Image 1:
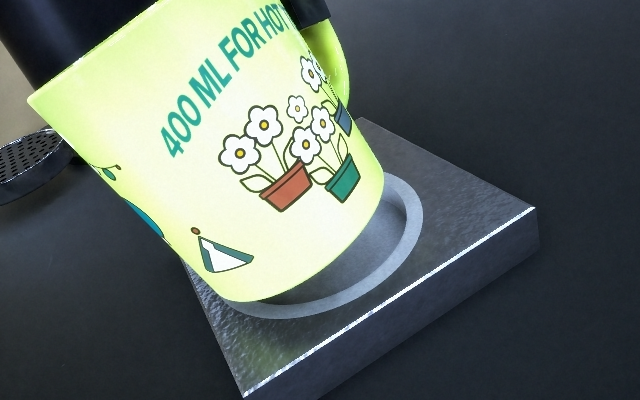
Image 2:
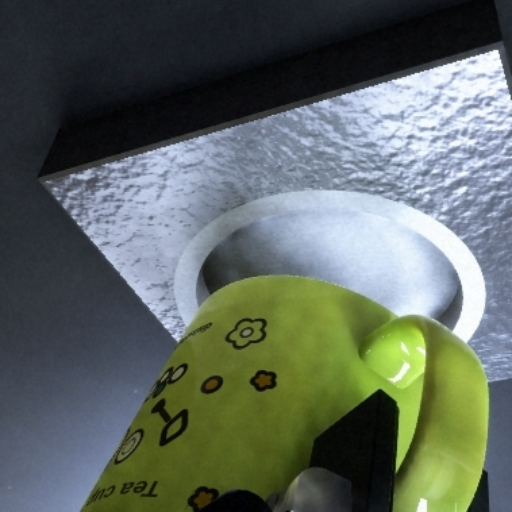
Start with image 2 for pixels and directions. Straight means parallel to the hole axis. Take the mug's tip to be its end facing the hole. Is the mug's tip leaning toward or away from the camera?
It's leaning away from the camera.

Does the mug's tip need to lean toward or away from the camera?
It needs to lean toward the camera.

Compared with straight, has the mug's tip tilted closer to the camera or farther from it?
Farther from the camera.

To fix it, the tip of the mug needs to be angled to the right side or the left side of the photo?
It needs to be angled to the left side.

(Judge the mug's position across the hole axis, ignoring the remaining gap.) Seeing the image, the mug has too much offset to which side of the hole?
The left

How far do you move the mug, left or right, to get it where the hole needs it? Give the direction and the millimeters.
3.0 mm right

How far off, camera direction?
12.6 mm too far from the camera.

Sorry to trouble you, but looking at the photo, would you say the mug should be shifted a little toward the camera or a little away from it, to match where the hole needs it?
toward

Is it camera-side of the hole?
No.
